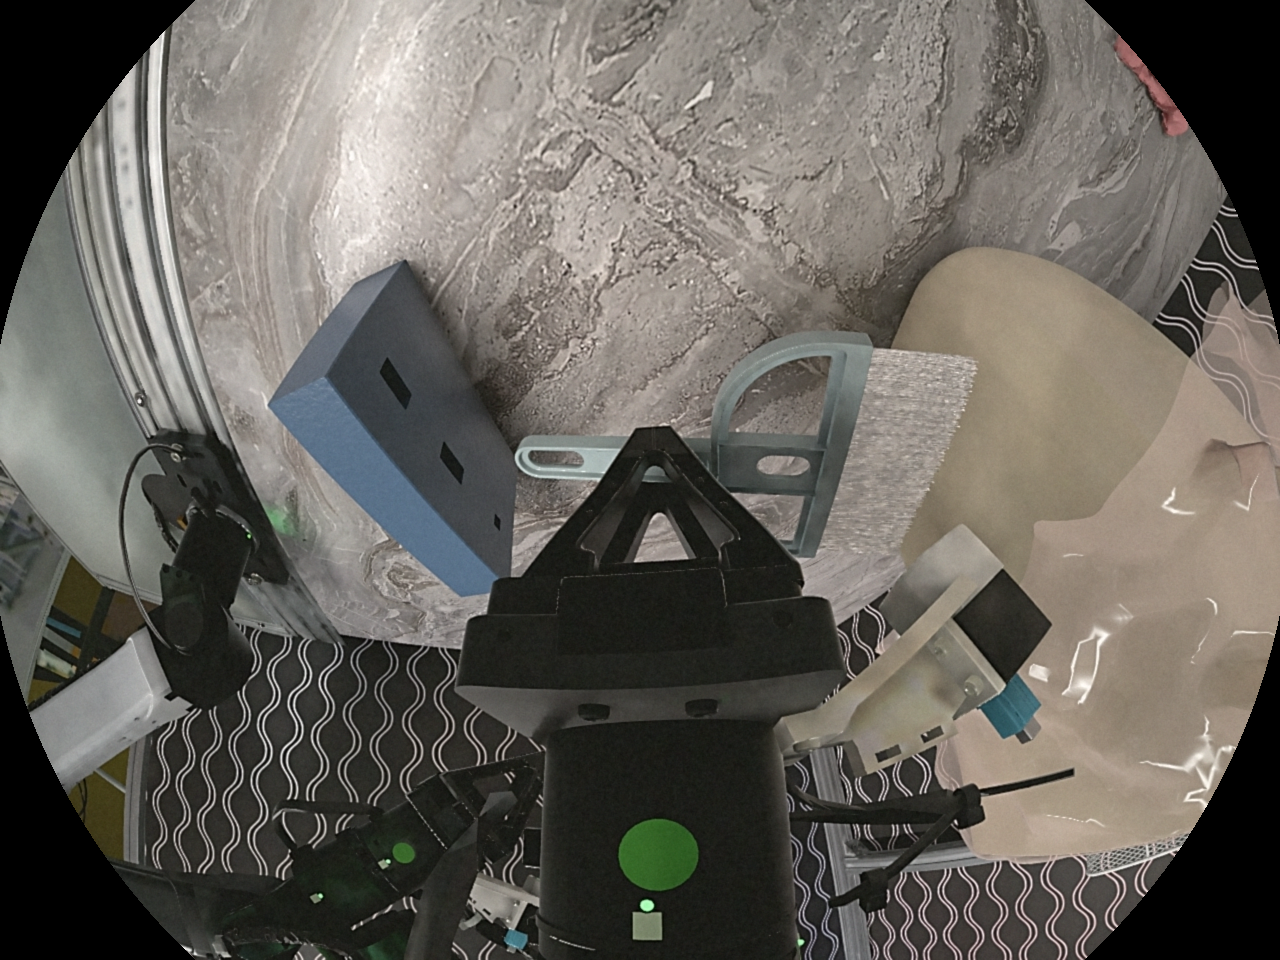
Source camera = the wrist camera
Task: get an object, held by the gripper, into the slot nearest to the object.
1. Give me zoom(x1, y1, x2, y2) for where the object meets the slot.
zoom(390, 330, 680, 620)
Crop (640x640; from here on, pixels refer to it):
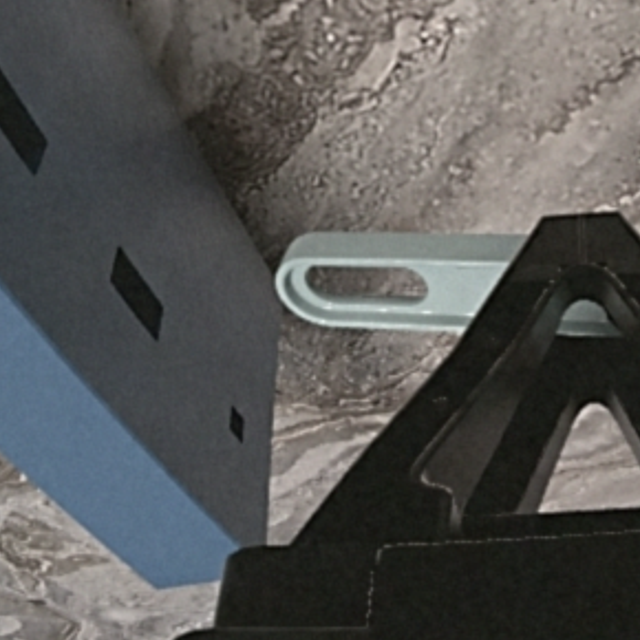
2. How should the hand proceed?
Swing the object's tail end 13 degrees up in the image and 10 degrees farther from the camera, pivoting on its leading end. Twist it 5 degrees counterclockwise, as seen from its tail end. Move the object 3.9 mm up in the image and 4.0 mm farther from the camera. Then slide it straight in.
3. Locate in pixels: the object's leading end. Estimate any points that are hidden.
(283, 279)
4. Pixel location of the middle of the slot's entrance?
(137, 294)
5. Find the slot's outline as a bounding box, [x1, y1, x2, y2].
[109, 243, 164, 344]
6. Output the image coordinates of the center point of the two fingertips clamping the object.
(579, 282)
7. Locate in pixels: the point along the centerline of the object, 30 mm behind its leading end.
(439, 283)
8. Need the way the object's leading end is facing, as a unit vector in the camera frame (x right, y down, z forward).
[-0.98, -0.04, 0.21]
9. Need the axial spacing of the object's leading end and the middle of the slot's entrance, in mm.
31.8 mm
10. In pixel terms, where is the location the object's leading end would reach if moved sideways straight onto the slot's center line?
(285, 256)
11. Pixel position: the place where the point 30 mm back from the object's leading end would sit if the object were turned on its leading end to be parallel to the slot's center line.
(442, 241)
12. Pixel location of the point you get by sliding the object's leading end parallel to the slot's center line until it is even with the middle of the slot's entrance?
(133, 316)
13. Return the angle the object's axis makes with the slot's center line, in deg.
17 degrees
